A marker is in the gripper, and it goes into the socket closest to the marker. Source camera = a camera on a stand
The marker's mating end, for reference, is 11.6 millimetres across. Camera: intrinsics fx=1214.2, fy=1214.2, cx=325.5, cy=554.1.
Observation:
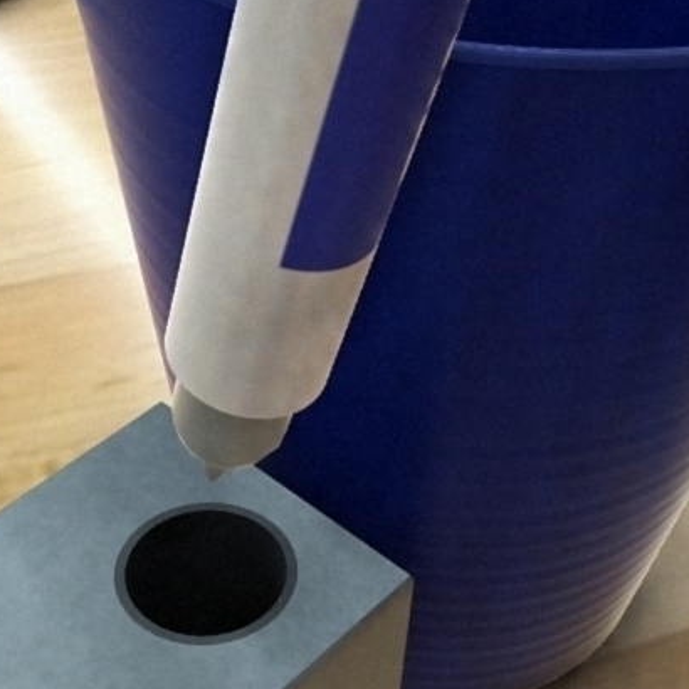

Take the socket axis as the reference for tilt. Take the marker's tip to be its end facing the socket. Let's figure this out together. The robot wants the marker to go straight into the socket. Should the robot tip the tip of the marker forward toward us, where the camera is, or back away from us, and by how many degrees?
Forward toward us, 8 degrees.

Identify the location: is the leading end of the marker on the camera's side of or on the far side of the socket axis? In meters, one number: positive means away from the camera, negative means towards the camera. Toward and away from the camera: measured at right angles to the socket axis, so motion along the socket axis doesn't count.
0.000

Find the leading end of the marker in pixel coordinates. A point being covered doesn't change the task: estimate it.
x=211, y=477

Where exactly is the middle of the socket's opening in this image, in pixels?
x=206, y=570

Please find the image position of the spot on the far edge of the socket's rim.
x=201, y=510

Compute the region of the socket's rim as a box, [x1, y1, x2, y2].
[124, 509, 287, 636]

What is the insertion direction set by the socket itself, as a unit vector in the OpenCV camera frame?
[-0.02, 0.64, 0.77]

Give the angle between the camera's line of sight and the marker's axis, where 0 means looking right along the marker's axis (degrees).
37°

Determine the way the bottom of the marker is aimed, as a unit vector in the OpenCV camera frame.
[-0.25, 0.53, 0.81]

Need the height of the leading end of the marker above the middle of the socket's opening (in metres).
0.011 m

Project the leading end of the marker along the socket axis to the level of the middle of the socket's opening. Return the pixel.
x=217, y=565

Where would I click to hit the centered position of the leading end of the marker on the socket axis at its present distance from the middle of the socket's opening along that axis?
x=198, y=482

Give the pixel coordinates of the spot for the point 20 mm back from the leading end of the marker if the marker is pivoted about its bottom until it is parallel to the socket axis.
x=196, y=272
